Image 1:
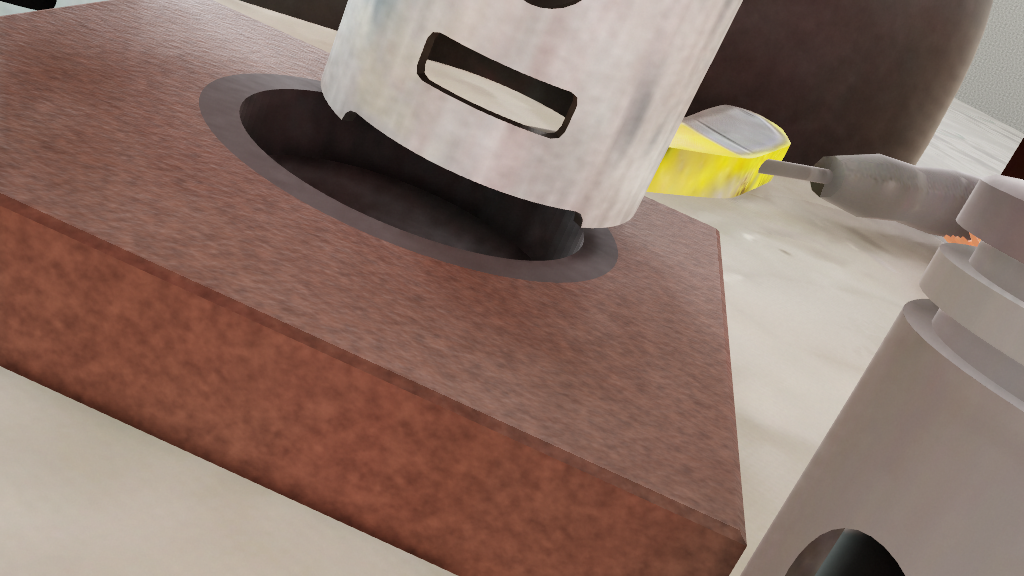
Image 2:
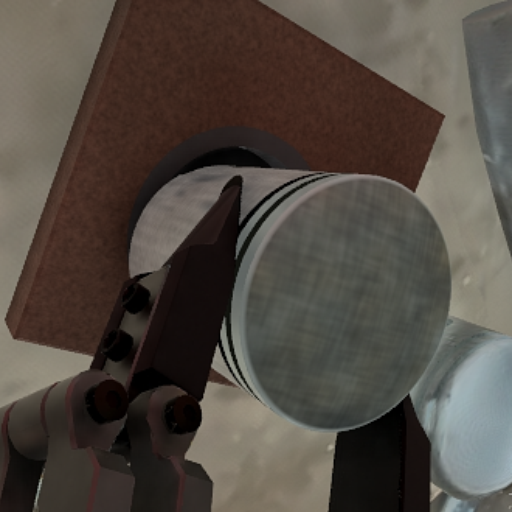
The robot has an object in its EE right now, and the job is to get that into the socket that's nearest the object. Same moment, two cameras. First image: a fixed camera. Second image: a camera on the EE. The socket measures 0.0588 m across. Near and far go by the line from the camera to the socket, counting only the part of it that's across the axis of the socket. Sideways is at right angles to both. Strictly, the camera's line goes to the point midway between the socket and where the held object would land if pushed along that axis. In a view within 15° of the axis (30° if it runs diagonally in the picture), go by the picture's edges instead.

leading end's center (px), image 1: (483, 138)
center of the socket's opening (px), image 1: (418, 168)
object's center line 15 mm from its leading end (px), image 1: (518, 55)
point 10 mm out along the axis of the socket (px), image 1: (440, 112)
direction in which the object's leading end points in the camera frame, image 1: [-0.38, 0.82, 0.41]
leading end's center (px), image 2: (217, 258)
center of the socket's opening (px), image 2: (234, 240)
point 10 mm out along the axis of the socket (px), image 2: (248, 246)
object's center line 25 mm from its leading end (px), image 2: (257, 272)
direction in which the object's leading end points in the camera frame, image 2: [-0.48, -0.18, 0.86]
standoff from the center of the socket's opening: 0.0073 m
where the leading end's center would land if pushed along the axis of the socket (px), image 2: (207, 253)
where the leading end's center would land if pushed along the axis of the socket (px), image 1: (467, 177)
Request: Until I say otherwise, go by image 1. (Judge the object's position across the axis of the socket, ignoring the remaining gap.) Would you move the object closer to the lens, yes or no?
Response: Yes
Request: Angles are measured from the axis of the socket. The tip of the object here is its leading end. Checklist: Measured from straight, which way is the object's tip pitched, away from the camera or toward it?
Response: The tip is pitched 3° away from the camera.
